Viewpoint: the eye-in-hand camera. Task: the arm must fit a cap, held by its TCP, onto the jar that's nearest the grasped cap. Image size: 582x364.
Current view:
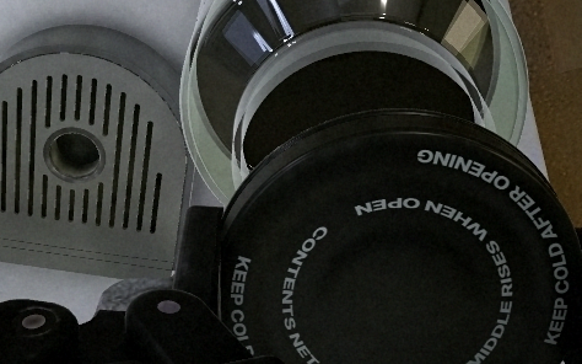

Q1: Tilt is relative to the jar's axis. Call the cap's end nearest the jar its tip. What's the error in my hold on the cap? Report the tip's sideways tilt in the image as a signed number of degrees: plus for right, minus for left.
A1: -3.2°
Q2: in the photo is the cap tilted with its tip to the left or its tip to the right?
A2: left
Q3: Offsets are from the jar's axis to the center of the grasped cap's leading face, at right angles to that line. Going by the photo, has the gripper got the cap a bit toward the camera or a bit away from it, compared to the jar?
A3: A bit away from the camera, 3.6 mm.
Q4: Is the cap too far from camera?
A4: Yes
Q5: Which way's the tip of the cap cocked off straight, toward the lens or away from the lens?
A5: Away
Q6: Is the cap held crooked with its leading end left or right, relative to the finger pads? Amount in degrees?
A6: 0.1° right
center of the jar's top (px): (362, 165)
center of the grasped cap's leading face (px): (387, 276)
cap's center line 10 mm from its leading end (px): (396, 304)
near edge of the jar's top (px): (336, 44)
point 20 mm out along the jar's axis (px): (372, 211)
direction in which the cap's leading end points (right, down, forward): [0.06, -0.32, 0.94]
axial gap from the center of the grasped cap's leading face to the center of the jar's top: 0.0376 m
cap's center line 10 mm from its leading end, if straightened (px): (394, 309)
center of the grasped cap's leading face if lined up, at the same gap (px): (383, 260)
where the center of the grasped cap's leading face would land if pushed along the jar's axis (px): (366, 178)
